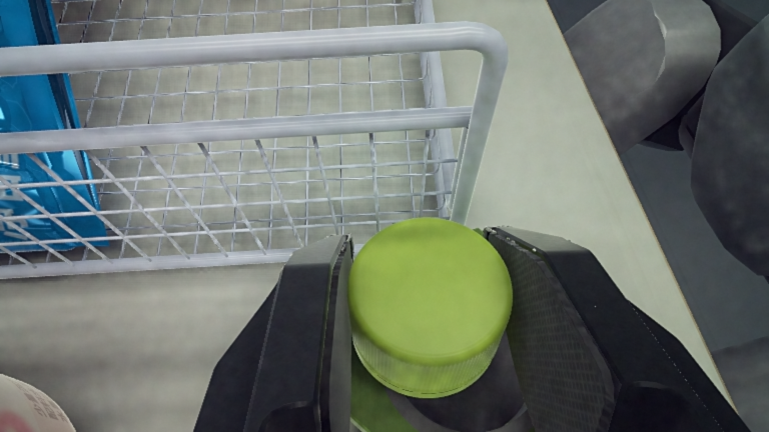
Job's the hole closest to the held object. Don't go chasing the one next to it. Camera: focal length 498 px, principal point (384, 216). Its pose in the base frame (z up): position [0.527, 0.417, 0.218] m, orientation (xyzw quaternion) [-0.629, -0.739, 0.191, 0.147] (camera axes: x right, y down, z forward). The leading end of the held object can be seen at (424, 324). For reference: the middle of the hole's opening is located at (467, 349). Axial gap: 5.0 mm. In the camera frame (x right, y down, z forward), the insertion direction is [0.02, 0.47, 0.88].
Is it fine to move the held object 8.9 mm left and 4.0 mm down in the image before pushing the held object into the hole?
No. That move goes the wrong way. Swing the held object's tail end 8° down in the image, pivoting on its bottom. Move the held object 8.9 mm right and 4.0 mm down in the image. Then slide it straight in.
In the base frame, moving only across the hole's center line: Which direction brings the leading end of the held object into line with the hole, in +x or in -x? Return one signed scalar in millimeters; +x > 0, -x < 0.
+2.5
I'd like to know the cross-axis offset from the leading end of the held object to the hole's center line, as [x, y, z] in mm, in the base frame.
[2.5, 9.5, 0.0]
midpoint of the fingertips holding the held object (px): (418, 234)
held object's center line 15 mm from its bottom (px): (428, 290)
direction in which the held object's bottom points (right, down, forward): [0.01, 0.58, 0.81]
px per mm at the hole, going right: 4.9
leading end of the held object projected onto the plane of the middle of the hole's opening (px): (423, 330)
